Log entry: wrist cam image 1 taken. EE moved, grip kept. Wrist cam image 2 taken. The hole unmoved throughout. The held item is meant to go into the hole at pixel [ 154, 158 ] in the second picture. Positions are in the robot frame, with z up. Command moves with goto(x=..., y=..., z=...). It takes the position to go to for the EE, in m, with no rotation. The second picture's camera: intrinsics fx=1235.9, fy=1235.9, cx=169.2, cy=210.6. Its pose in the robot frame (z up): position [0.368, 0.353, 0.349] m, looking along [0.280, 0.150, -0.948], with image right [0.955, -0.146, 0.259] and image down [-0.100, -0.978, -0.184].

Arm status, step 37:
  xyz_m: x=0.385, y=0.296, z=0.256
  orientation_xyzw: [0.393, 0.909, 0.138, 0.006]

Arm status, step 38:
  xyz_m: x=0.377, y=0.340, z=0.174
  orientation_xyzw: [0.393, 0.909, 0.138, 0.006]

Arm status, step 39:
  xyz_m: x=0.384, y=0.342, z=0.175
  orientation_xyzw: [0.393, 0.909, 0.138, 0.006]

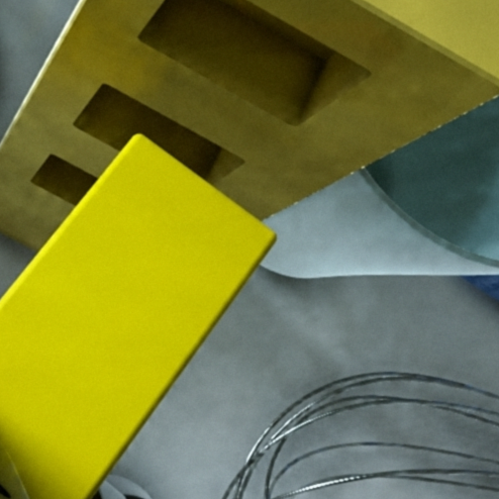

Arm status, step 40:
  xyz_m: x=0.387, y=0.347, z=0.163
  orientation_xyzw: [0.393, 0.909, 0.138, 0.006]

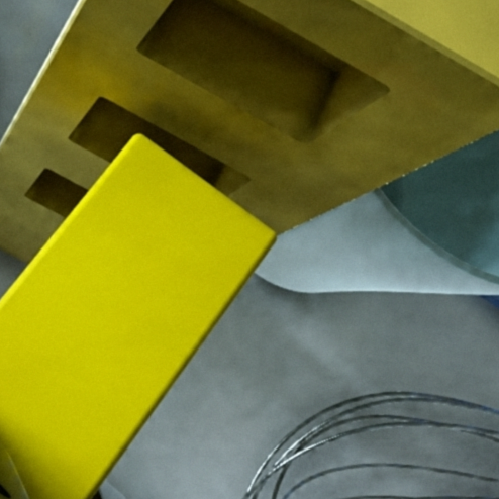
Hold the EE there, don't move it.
goto(x=0.387, y=0.347, z=0.163)

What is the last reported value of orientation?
[0.393, 0.909, 0.138, 0.006]

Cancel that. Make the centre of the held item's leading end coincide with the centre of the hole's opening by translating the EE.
goto(x=0.386, y=0.359, z=0.150)

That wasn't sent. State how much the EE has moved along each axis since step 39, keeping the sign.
x=0.003, y=0.005, z=-0.012

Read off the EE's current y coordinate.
0.347
